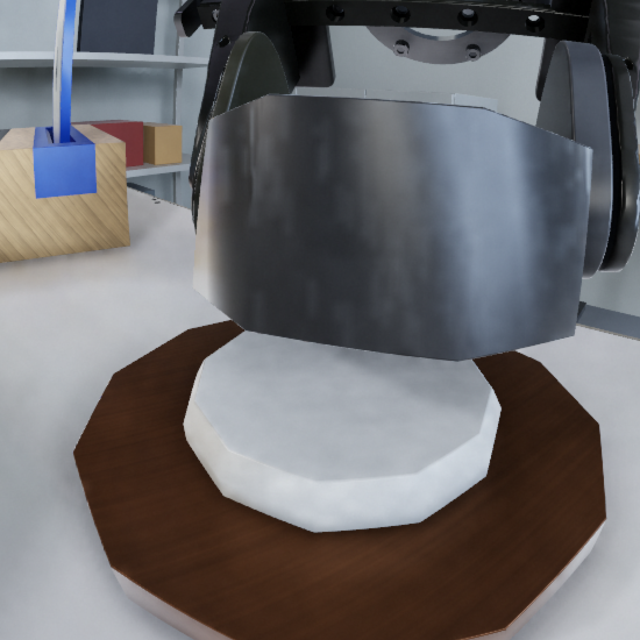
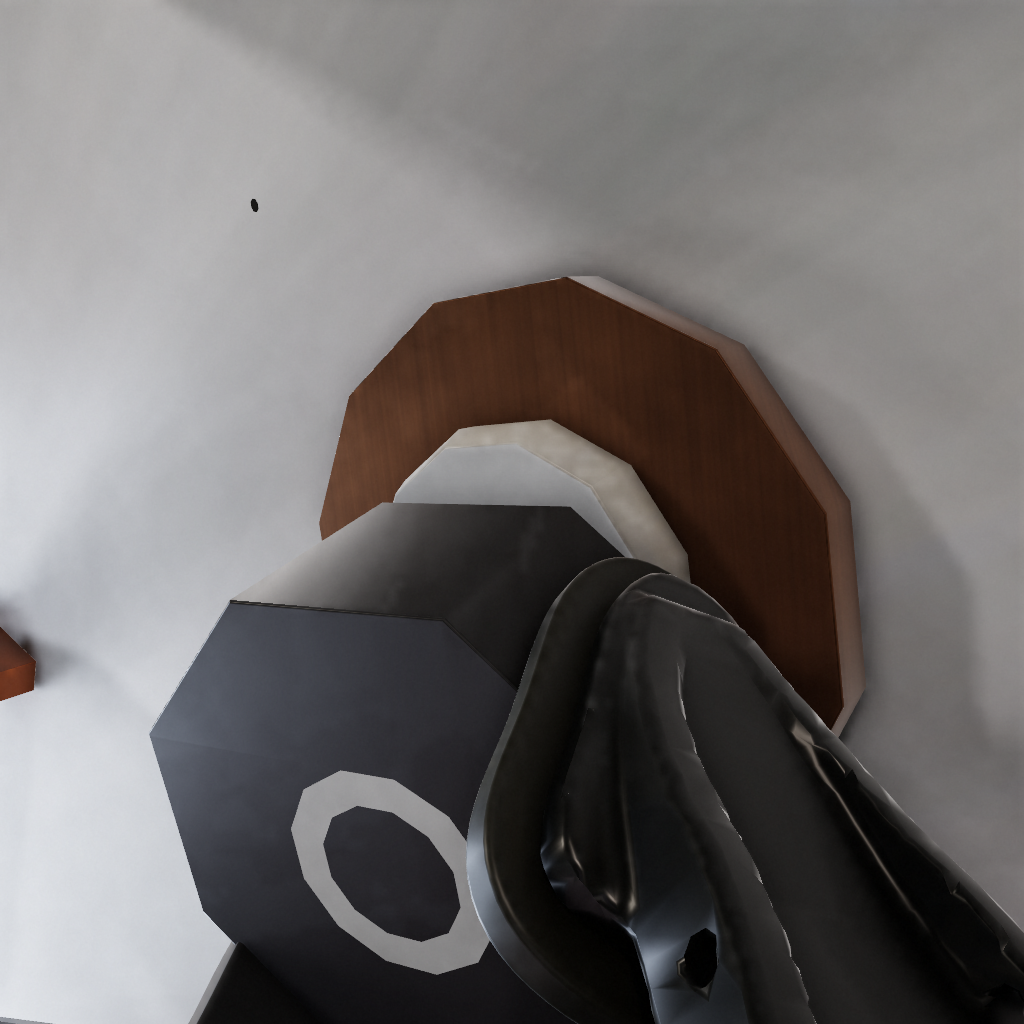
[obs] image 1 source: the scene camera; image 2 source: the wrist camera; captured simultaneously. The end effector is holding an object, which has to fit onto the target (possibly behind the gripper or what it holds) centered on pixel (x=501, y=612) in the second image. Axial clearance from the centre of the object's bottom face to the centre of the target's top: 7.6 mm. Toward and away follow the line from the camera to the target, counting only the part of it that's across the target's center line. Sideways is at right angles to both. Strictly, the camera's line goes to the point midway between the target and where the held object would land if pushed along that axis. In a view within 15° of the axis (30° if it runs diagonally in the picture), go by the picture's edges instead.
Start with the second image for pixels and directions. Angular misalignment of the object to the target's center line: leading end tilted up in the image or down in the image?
Up
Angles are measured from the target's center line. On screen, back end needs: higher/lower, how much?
Higher, 13°
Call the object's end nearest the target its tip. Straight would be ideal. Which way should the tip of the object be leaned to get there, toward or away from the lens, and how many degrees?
Toward the lens, 4°
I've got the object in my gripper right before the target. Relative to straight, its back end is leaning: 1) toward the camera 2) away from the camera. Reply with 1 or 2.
1
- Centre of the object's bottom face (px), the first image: (384, 304)
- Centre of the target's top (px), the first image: (343, 378)
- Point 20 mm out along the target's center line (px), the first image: (346, 257)
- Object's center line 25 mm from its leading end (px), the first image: (398, 159)
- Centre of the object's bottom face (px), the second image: (511, 729)
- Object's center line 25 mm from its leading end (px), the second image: (405, 856)
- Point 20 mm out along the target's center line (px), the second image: (396, 657)
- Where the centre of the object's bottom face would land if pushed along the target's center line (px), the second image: (547, 708)
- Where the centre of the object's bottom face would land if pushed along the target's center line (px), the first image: (381, 342)
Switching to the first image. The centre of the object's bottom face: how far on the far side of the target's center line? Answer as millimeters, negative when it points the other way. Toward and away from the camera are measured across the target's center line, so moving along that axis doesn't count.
+12.3
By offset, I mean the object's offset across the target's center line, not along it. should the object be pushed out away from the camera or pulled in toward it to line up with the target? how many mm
pulled in toward the camera, 12.3 mm
